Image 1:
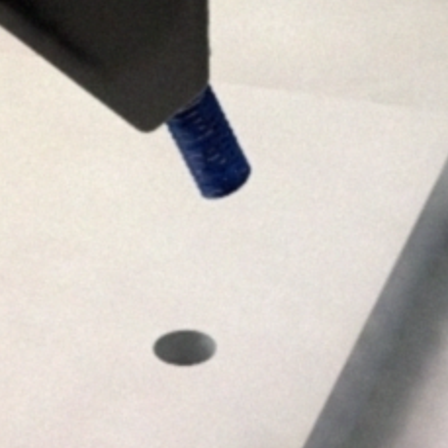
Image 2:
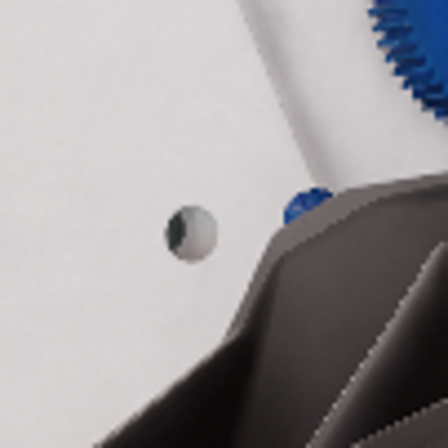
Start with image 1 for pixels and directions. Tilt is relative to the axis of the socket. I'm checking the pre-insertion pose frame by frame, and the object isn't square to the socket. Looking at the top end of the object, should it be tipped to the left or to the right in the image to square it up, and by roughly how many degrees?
To the right, about 21.5°
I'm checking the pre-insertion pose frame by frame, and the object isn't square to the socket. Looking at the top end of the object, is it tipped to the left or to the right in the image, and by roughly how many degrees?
To the left, about 21.5°
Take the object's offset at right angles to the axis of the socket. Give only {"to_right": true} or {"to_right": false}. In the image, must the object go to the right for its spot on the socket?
{"to_right": false}
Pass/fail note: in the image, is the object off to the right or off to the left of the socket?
Off to the right
